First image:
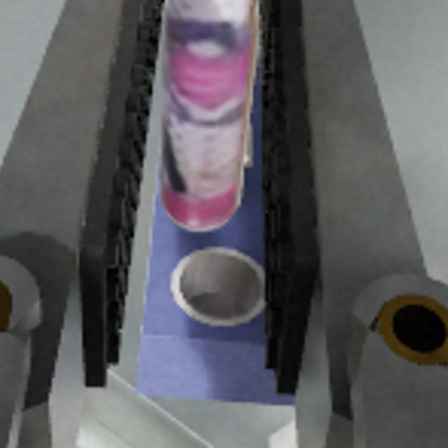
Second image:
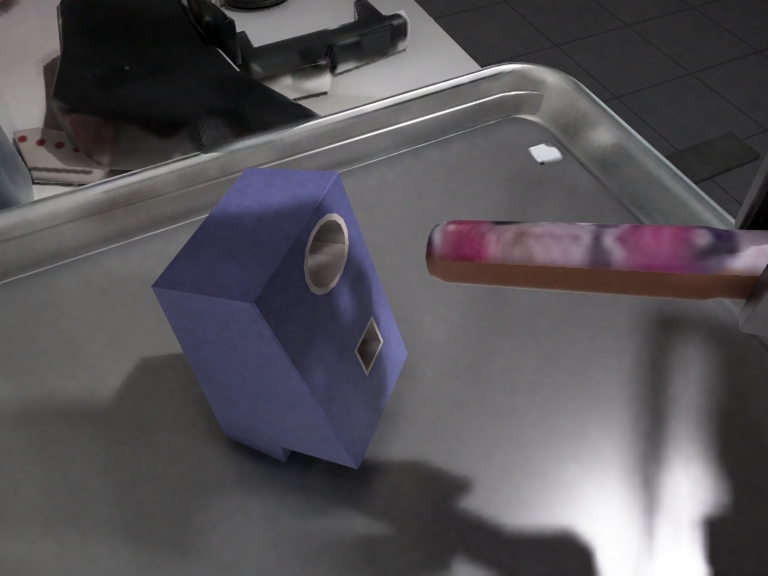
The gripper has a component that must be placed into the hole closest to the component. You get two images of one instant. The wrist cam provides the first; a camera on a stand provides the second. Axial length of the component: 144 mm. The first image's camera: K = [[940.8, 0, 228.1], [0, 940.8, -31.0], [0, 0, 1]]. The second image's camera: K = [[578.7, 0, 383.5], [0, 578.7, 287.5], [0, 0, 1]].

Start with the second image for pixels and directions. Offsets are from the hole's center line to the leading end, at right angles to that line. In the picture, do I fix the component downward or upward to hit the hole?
Fix it downward in the picture.

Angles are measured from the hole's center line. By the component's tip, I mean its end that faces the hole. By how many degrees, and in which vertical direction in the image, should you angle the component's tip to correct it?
3° up

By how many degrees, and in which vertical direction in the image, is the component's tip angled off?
3° down

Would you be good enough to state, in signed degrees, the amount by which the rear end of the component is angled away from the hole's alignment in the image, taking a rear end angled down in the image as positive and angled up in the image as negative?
-3°

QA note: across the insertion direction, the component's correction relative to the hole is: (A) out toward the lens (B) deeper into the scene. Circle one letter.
A

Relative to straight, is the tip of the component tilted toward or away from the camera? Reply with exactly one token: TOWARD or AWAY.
TOWARD
